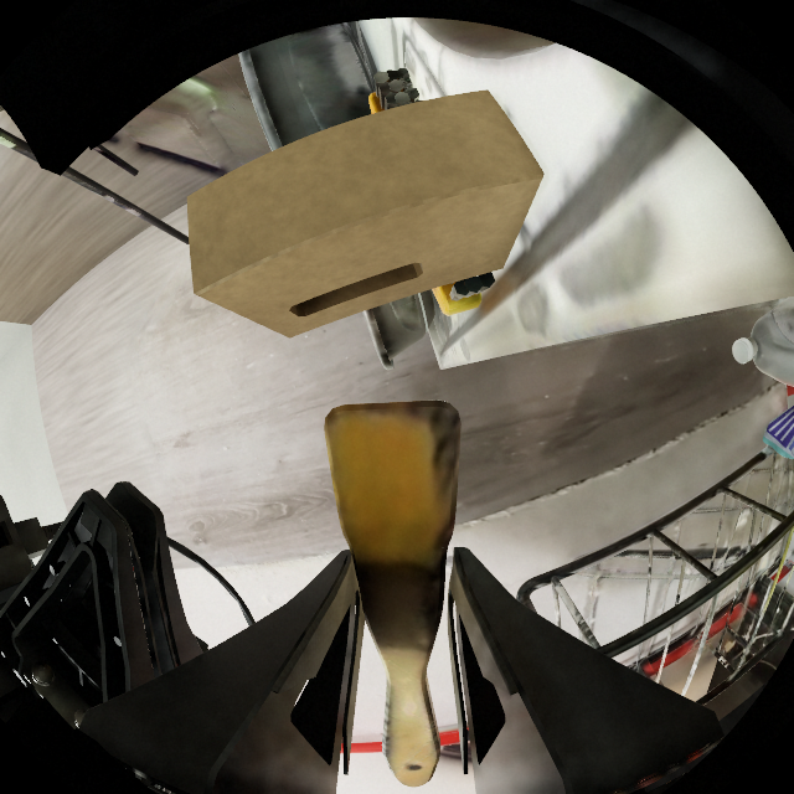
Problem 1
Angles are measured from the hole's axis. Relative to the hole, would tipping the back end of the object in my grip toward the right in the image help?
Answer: Yes
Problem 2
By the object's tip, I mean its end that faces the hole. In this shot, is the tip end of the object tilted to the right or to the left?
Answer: It's tilted to the right.
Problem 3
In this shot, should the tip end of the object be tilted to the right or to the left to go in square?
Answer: It should be tilted to the left.
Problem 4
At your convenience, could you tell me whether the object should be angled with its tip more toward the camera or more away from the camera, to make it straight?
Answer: Away
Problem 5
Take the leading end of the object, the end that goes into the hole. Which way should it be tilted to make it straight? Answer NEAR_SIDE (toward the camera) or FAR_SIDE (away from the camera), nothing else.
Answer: FAR_SIDE
